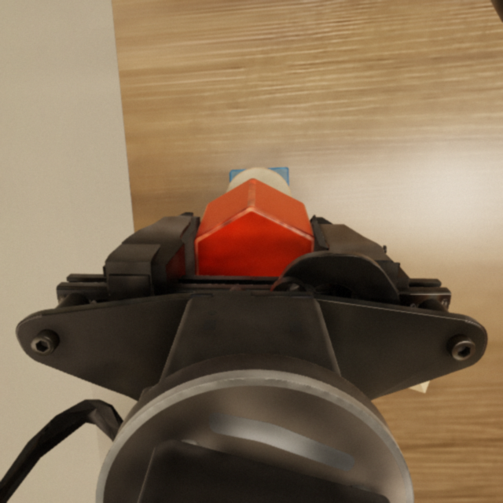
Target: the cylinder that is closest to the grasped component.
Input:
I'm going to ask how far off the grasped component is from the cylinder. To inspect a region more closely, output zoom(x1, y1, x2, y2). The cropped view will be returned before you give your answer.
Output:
zoom(130, 160, 320, 350)
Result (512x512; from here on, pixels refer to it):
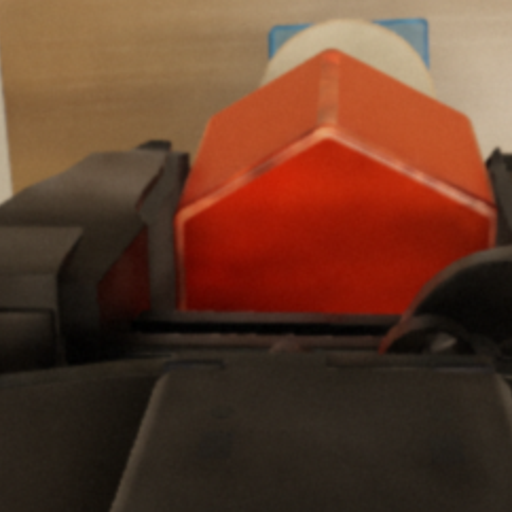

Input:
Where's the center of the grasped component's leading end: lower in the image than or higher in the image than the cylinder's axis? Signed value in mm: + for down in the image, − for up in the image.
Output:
10.4

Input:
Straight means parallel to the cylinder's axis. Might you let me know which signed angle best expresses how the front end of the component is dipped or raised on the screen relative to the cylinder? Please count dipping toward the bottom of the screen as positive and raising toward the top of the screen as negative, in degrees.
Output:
-13°

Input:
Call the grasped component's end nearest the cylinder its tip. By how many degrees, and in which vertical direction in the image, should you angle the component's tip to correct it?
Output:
13° down
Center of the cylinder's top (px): (345, 112)
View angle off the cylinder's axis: 4°
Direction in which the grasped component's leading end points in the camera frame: [0.03, -0.37, 0.93]

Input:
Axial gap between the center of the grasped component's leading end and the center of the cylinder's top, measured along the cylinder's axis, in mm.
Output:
Can't tell exactly when looking along the axis: probably 2 to 23 mm. A look from the side would help.
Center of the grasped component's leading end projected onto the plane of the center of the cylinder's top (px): (343, 178)
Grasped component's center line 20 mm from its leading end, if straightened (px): (328, 204)
